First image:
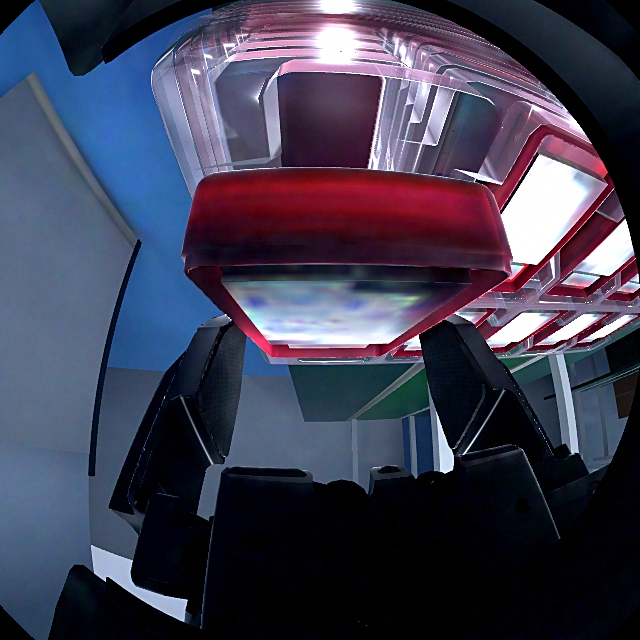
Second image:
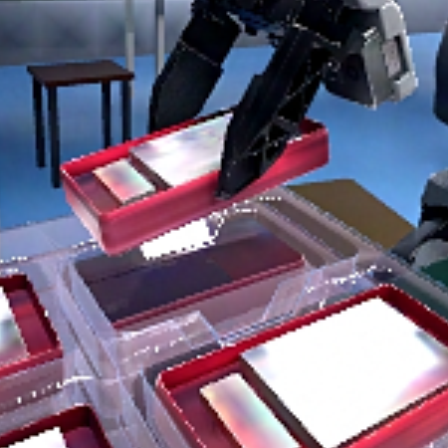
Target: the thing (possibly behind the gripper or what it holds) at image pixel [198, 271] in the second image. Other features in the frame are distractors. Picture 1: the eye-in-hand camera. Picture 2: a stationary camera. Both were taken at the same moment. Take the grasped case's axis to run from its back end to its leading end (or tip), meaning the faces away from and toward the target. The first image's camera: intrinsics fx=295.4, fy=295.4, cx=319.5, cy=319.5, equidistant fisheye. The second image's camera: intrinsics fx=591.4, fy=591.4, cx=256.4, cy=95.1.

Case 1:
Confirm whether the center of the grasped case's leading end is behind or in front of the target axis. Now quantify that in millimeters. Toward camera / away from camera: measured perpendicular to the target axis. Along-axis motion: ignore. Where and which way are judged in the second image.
1.9 mm in front
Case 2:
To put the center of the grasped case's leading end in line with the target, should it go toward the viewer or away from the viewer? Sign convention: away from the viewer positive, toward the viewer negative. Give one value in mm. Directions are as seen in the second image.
+1.9
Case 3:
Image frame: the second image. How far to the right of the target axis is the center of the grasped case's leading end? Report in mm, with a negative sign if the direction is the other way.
+0.8
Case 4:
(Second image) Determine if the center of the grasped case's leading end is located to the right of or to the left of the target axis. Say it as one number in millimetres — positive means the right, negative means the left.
+0.8
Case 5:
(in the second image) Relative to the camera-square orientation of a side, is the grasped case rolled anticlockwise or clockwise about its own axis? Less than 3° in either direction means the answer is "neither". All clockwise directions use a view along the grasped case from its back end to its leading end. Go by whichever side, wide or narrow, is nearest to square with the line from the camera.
anticlockwise
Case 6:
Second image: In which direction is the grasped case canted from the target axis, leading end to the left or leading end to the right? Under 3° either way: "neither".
right
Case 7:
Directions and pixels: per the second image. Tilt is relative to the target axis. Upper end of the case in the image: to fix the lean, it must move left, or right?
right
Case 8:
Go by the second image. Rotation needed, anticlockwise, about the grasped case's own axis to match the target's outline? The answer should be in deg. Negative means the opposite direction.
0
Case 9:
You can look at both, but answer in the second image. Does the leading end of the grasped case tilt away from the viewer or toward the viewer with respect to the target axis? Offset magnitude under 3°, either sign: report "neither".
away
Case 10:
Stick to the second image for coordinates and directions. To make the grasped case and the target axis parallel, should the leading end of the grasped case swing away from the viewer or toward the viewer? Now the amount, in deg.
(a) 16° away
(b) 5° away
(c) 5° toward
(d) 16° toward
c
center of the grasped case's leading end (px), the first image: [333, 281]
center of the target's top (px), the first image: [324, 188]
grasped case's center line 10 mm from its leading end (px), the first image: [334, 309]
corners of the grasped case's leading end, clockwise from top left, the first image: [194, 170], [496, 182], [379, 320], [271, 321]
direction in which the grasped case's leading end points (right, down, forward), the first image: [-0.01, -0.97, 0.25]
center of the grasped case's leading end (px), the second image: [201, 182]
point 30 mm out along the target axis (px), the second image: [199, 216]
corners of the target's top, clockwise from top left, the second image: [74, 284], [269, 229], [309, 259], [101, 328]
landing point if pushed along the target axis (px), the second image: [199, 273]
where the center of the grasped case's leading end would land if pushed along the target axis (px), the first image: [329, 189]
